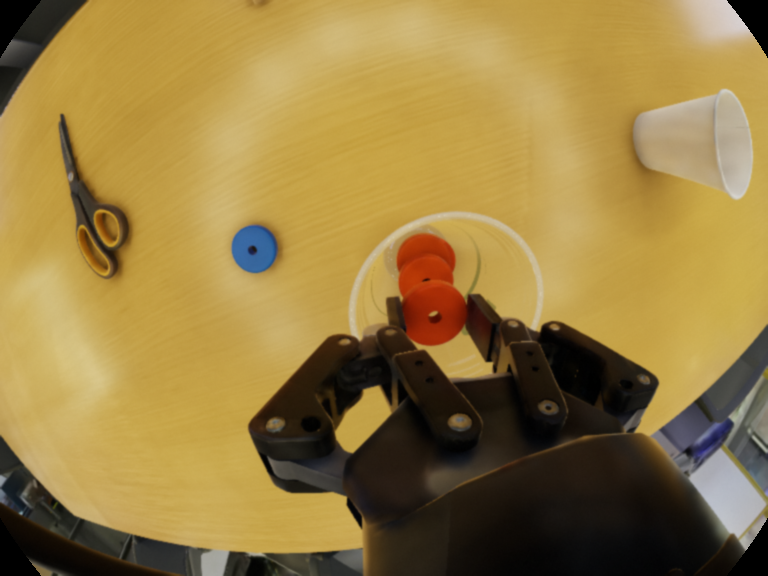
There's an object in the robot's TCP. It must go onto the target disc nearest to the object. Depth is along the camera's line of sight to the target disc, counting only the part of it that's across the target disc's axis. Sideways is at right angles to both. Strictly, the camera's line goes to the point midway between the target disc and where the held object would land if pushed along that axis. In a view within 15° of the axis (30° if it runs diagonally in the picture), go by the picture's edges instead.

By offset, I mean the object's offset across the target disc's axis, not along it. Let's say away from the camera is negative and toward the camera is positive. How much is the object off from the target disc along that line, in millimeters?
-1.4 mm
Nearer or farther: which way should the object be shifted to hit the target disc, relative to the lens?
Nearer
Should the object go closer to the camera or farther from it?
Closer
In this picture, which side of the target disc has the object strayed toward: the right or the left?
It has strayed toward the left.
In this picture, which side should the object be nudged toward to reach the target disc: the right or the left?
It should be nudged toward the right.
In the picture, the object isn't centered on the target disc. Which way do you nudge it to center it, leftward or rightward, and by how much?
Rightward, 4.6 mm
